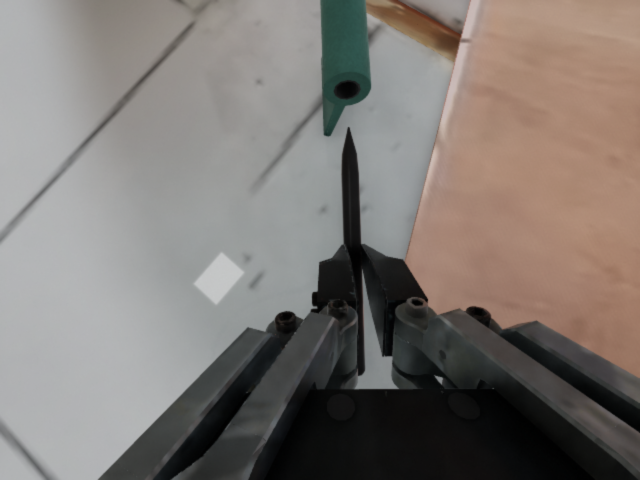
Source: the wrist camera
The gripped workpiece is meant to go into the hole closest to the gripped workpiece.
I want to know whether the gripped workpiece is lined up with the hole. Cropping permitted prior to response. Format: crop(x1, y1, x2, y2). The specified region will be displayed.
crop(240, 30, 420, 210)
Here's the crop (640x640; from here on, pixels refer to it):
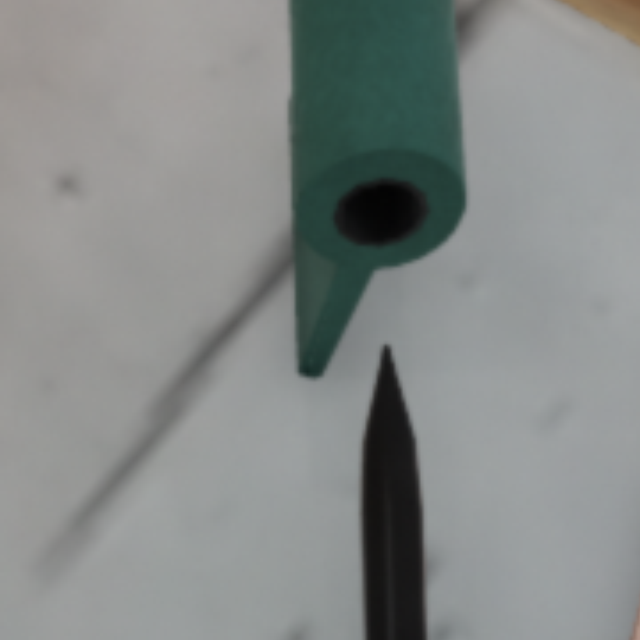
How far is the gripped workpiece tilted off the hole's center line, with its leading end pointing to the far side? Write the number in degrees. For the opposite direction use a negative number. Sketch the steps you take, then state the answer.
If it were straight, the gripped workpiece would be seen about 58° from end-on
It's seen about 67° from end-on
Its tail end leans 67 - 58 = 9° to the far side, so its leading end points to the near side
=> -9
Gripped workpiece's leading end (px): [386, 346]
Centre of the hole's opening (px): [380, 214]
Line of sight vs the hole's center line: 52°
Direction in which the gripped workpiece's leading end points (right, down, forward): [-0.03, -1.00, 0.01]
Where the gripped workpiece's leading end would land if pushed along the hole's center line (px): [379, 206]
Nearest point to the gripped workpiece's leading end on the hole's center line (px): [387, 353]
